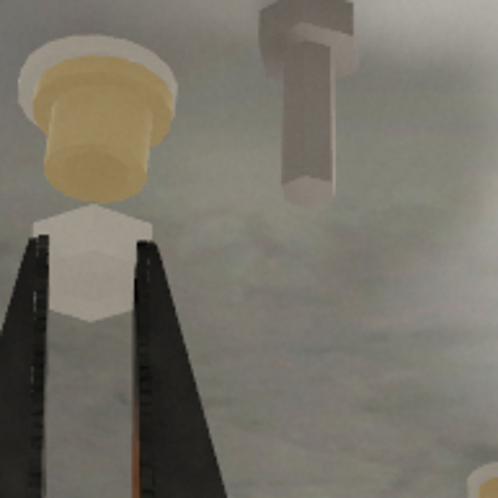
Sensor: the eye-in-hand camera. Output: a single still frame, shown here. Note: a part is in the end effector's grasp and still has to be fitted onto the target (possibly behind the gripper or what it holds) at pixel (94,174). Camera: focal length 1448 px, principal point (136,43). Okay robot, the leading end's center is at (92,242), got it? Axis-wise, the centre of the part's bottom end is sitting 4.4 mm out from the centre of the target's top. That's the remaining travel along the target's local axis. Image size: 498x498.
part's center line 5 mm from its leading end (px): (91,287)
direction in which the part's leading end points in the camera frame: [-0.01, -0.76, 0.65]
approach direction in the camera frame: [0.08, -0.77, 0.64]
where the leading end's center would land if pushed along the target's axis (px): (96,204)
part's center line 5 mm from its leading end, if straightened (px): (86,287)
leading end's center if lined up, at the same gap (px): (90,212)

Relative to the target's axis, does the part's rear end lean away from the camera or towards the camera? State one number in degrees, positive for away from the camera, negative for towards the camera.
-2

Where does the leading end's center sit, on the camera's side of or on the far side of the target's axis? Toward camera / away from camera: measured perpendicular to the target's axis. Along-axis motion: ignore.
far side

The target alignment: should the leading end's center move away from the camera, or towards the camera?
towards

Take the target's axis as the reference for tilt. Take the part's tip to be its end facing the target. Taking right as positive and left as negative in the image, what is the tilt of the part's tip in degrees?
-5°

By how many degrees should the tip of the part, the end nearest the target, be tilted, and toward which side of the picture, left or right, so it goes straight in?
5° to the right
